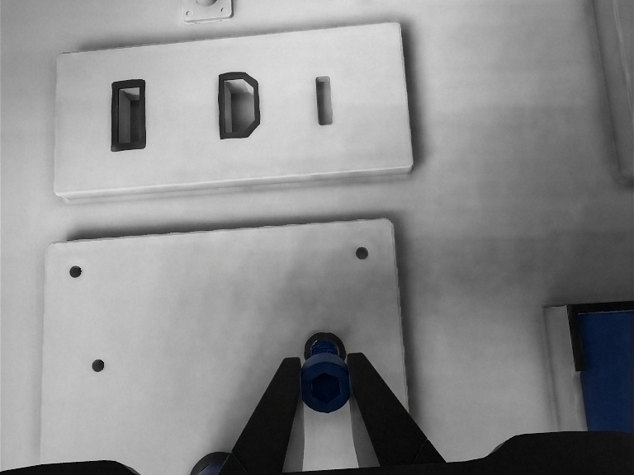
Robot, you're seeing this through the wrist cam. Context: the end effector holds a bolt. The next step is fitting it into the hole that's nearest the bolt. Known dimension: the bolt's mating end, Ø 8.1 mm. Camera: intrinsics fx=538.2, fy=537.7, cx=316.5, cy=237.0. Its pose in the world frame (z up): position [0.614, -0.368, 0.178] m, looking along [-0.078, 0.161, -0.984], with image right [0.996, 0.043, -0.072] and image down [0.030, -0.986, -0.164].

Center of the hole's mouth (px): (324, 352)
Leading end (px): (323, 353)
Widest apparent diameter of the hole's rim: 30 px
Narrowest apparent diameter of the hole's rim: 29 px
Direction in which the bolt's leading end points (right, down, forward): [0.00, -0.08, 1.00]
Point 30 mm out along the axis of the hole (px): (317, 358)
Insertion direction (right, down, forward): [0.07, 0.16, 0.98]
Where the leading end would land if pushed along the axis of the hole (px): (324, 353)
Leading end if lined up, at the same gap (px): (324, 353)
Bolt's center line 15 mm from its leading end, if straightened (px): (320, 356)
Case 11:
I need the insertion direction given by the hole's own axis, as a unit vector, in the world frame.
[0.00, 0.00, -1.00]
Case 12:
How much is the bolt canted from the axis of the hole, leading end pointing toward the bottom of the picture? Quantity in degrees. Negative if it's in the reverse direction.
-14
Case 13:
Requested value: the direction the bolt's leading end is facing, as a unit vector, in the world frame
[-0.08, 0.24, -0.97]
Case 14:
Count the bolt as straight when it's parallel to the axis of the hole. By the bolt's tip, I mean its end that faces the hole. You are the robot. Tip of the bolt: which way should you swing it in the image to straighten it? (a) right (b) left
a
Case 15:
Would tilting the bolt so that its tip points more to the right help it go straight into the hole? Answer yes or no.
yes
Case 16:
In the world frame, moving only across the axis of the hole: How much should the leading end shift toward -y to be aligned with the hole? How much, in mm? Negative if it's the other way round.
-0.1
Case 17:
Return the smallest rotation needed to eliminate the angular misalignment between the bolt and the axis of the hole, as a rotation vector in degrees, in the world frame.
[-14, -5, 0]
